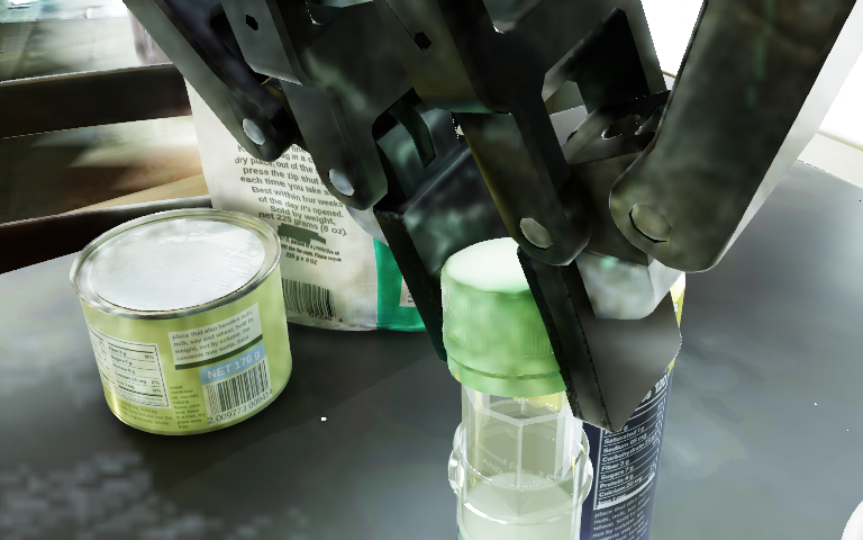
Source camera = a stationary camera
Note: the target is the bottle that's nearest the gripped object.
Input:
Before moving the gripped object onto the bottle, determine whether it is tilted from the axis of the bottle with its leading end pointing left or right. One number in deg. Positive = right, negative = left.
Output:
4
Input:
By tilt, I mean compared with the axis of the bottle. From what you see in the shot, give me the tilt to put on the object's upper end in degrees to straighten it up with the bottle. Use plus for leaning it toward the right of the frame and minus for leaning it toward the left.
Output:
4°
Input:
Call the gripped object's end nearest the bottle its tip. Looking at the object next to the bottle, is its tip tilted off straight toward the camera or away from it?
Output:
Its tip is tilted off toward the camera.
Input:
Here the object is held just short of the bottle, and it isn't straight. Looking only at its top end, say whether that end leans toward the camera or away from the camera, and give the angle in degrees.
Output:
Away from the camera, 9°
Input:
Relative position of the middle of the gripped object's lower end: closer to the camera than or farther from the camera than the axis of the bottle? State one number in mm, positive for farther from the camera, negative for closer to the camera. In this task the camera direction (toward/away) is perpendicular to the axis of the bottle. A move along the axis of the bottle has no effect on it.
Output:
0.2
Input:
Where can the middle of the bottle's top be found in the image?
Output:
[522, 385]
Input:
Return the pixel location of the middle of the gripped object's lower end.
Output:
[522, 360]
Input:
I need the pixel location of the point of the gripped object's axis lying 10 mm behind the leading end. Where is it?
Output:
[520, 305]
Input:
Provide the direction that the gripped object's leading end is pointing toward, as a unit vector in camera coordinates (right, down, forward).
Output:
[0.07, 0.92, 0.38]
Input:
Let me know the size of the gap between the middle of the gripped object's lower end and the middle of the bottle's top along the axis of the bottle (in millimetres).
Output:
5.2
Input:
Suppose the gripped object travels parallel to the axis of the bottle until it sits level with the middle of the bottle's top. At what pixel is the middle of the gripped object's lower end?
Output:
[521, 384]
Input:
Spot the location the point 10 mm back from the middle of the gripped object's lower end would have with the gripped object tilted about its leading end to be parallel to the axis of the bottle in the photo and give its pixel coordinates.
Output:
[524, 310]
